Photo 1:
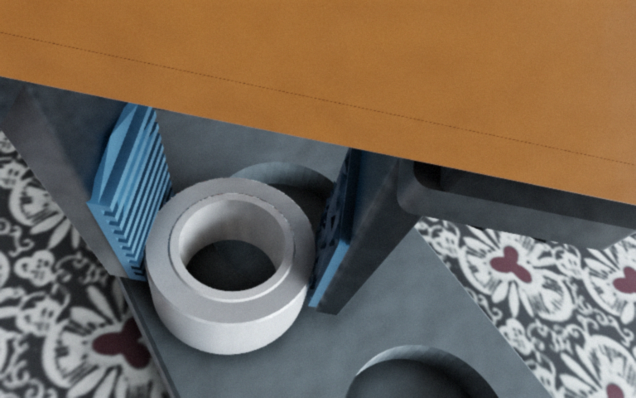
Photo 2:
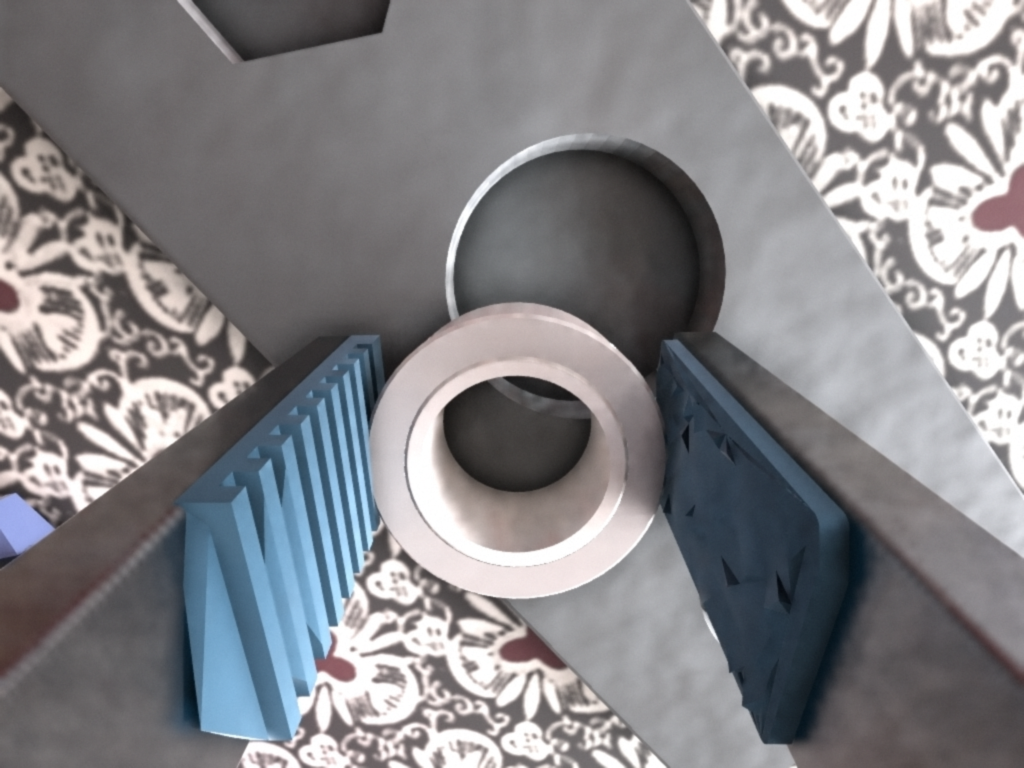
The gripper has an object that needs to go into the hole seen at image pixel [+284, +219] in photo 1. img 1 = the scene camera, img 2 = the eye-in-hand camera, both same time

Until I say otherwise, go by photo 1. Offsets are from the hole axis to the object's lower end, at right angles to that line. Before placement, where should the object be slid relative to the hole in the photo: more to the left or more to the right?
It should be slid more to the right.

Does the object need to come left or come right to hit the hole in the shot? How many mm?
Right, 11 mm

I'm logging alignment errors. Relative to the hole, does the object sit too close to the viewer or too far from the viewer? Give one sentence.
It sits too close to the viewer.

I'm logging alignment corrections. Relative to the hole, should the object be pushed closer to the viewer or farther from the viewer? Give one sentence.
It should be pushed farther from the viewer.

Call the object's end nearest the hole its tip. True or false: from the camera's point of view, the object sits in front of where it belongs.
True
